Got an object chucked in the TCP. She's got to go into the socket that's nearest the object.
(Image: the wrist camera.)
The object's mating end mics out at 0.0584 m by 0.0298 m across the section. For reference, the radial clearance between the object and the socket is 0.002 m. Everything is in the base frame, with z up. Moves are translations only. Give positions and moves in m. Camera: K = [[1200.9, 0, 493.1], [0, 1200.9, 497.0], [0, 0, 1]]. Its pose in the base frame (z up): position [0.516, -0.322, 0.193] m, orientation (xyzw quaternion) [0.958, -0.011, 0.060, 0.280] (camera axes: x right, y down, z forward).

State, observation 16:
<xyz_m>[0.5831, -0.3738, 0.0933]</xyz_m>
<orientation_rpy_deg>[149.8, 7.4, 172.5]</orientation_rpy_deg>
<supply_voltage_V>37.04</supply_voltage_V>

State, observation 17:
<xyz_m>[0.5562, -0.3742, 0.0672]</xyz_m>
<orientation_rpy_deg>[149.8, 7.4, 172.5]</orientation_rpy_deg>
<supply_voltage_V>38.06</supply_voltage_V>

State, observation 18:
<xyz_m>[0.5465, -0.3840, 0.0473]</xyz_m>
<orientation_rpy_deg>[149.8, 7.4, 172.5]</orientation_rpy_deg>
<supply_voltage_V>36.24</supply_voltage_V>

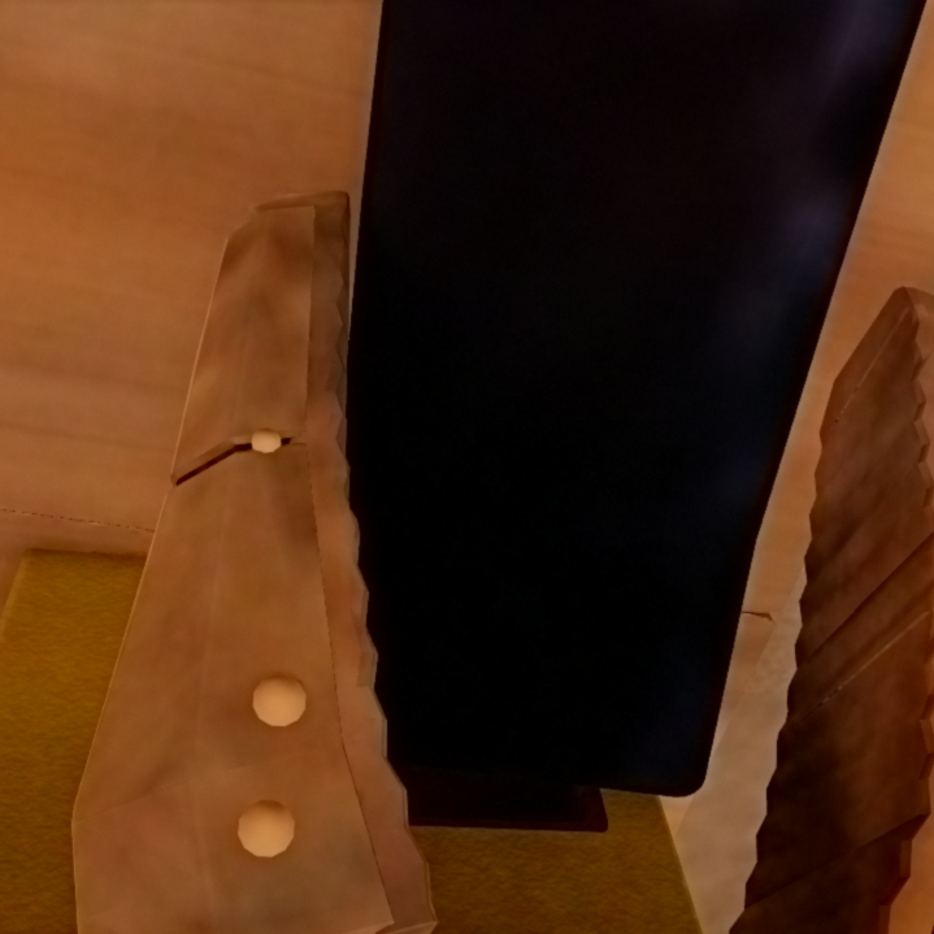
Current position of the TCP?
[0.5465, -0.3840, 0.0473]
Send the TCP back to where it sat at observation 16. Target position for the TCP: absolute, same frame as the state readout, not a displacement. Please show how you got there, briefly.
Now at [0.5465, -0.3840, 0.0473]
Move by [0.0366, 0.0102, 0.0460]
x: 0.5465 + 0.0366 = 0.5831
y: -0.3840 + 0.0102 = -0.3738
z: 0.0473 + 0.0460 = 0.0933
=> [0.5831, -0.3738, 0.0933]
